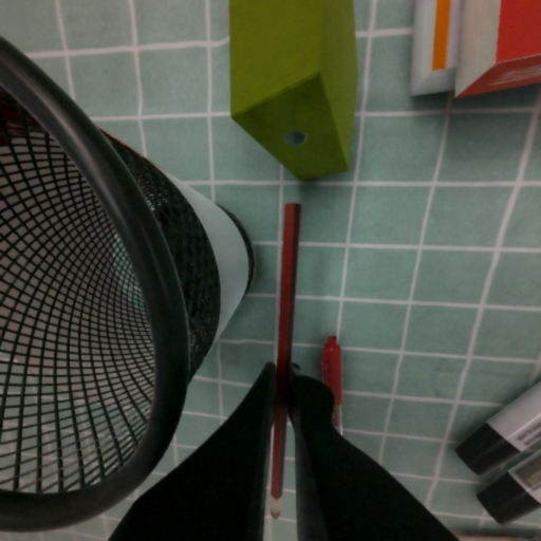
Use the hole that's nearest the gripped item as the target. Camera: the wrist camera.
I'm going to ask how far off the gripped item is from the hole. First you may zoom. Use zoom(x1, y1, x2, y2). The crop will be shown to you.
zoom(190, 110, 360, 280)
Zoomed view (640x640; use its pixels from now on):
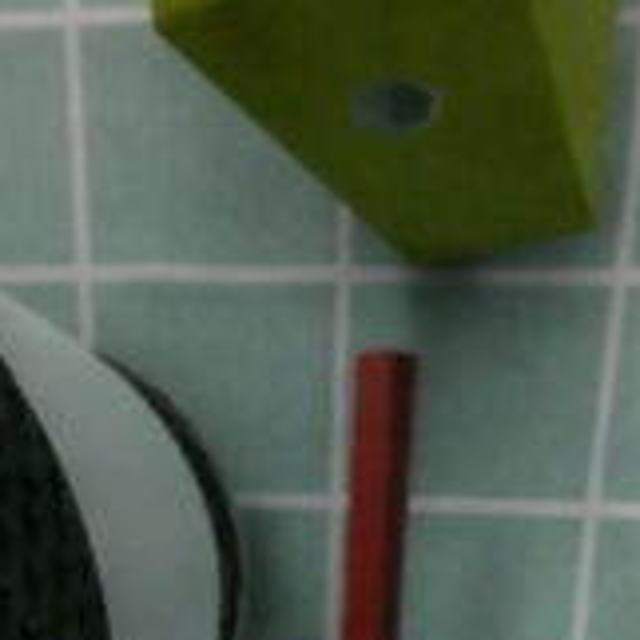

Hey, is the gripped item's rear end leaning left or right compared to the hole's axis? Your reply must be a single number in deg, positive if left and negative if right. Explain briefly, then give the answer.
Leading end at (385, 358)
30 mm back along its center line: (371, 614)
If it were straight, that would be at (372, 614)
The difference has a component of 1.7 px left
At about 8.15 px/mm, that's 1.7 / 8.15 = 0.2 mm
Its rear end leans asin(0.2 / 30) = 0° that way
Answer: 0

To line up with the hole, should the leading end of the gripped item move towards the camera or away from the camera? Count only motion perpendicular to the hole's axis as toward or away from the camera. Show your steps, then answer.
Leading end at (385, 358), hole at (396, 108)
Gap along the axis ≈ 24.5 mm
Pushed straight in, it lands at (397, 117)
Its miss has a component of 9.2 px away from the camera
Scale that way ≈ 5.87 px/mm
Offset = 9.2 / 5.87 = 1.6 mm
Answer: towards

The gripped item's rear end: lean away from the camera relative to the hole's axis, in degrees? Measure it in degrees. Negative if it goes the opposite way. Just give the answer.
0
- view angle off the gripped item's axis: 78°
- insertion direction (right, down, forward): [0.03, -0.98, -0.18]
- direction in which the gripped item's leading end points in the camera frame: [0.04, -0.98, -0.17]
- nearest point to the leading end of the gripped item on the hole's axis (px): (384, 355)
